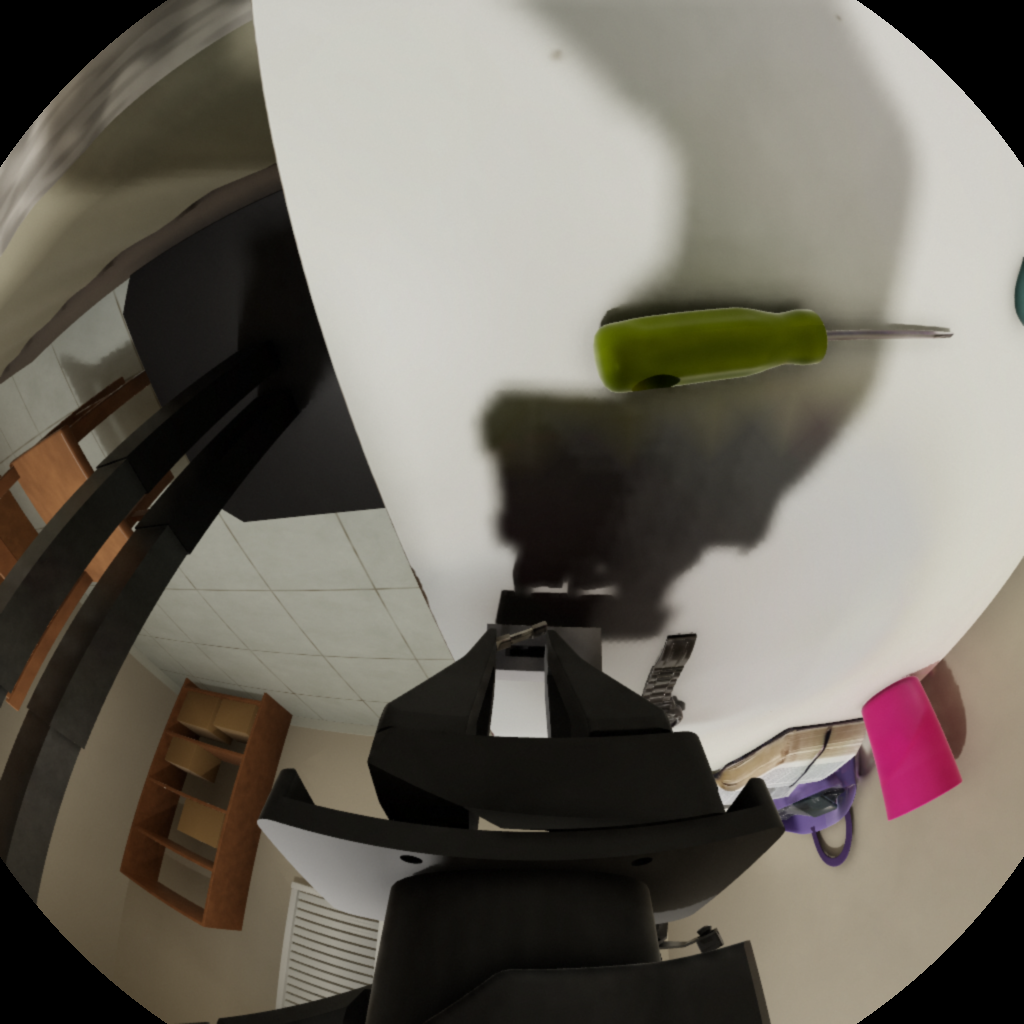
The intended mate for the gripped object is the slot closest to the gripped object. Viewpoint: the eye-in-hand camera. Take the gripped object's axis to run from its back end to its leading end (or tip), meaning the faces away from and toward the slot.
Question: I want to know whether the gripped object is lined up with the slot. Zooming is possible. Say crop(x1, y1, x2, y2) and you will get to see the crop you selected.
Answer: crop(420, 560, 570, 710)
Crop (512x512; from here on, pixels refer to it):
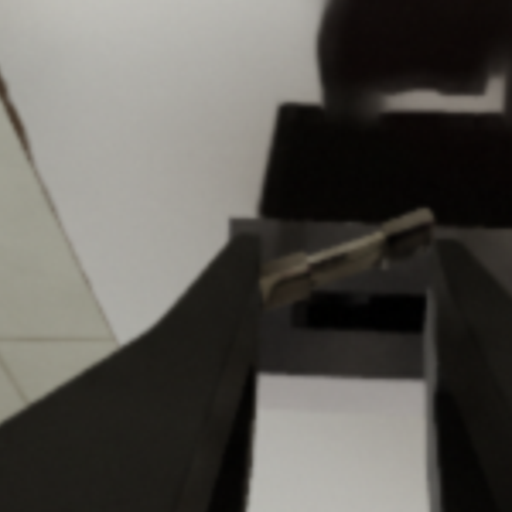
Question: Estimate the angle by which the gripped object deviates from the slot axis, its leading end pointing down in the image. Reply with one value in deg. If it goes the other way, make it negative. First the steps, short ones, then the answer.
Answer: Leading end at [341, 277]
10 mm back along its center line: [346, 246]
If it were straight, that would be at [346, 256]
The difference has a component of 9.8 px up in the image
At about 8.73 px/mm, that's 9.8 / 8.73 = 1.1 mm
Its back end leans asin(1.1 / 10) = 6° that way, so its leading end points down in the image
Answer: 6
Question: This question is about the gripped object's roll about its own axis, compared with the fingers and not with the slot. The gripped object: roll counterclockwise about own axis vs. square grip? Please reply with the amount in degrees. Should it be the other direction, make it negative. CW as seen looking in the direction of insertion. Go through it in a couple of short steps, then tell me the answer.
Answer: Across its leading end, its midline runs from [258, 306] to [423, 248]
Square in the fingers, that would run from [253, 273] to [430, 280]
So it's rolled about 23° counterclockwise
Answer: 23
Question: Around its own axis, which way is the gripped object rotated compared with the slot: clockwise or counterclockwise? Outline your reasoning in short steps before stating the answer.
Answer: Across its leading end, its midline runs from [258, 306] to [423, 248]
Matched to the slot, that would run from [253, 273] to [430, 280]
So it's rolled about 23° counterclockwise
Answer: counterclockwise
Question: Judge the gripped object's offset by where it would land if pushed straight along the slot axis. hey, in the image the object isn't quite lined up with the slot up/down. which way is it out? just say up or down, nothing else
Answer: up
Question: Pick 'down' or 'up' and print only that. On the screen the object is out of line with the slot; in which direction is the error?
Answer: up
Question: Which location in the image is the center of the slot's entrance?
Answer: [398, 313]
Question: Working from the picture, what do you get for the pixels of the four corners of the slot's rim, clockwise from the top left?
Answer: [307, 292], [489, 299], [489, 332], [306, 326]
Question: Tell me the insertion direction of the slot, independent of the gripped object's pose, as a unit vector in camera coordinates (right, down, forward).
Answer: [-0.03, 0.52, 0.86]
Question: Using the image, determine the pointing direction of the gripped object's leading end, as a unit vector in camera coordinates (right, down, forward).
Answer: [-0.03, 0.61, 0.79]
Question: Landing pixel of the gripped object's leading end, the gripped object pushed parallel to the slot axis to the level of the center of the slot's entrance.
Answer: [340, 284]
